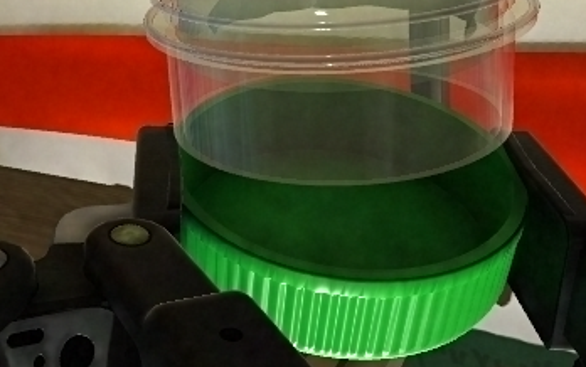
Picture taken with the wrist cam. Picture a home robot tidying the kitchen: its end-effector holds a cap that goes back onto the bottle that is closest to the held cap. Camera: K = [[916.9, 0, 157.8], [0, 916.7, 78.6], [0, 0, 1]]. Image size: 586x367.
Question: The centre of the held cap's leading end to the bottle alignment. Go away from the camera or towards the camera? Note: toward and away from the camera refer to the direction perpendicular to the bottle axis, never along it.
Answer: towards
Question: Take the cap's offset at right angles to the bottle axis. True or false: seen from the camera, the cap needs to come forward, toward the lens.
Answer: True
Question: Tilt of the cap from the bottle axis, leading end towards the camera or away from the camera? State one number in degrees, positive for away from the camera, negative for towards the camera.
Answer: -10
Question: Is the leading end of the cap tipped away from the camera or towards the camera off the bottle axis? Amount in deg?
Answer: towards, 10°
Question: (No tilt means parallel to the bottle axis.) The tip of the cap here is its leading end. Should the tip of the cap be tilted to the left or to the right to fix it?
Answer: The tip should be tilted to the left.
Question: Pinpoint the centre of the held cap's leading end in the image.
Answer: [341, 161]
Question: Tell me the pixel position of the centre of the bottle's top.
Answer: [336, 118]
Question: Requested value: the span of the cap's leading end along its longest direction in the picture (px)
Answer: 368 px
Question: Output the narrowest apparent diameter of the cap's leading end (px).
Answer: 199 px
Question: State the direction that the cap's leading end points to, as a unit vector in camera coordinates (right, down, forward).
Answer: [0.01, -0.88, -0.48]
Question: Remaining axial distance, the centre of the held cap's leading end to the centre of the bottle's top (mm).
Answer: 11.9 mm
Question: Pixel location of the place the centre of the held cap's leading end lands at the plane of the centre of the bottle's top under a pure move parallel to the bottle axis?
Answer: [338, 94]
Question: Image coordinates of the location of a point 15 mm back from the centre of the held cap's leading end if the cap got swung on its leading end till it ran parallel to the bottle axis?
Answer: [344, 241]
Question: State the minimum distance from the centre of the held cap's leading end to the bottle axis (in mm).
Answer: 10.6 mm
